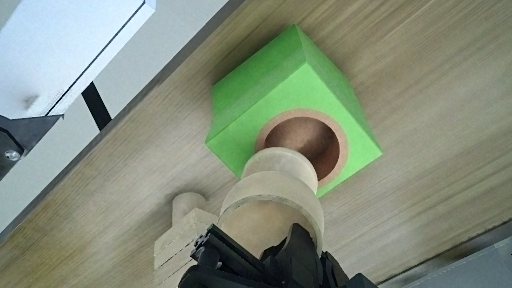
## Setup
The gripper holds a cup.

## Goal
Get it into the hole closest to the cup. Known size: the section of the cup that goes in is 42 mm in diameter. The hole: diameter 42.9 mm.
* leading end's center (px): (279, 181)
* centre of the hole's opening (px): (301, 152)
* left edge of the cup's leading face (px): (241, 182)
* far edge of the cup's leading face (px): (281, 214)
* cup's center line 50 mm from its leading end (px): (269, 234)
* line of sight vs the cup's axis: 28°
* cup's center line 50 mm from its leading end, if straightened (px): (279, 239)
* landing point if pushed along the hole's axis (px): (278, 171)

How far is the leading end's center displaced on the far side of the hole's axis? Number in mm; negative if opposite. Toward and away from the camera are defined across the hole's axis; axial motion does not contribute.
+11.5

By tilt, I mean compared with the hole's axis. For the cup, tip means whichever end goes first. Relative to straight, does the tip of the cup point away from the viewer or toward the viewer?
away

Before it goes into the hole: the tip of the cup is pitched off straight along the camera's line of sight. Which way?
Away from the lens

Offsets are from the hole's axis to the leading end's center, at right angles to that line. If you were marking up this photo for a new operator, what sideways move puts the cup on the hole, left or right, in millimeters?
Right, 13.2 mm

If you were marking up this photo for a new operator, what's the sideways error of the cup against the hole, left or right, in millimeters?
Left, 13.2 mm
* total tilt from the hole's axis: 6°
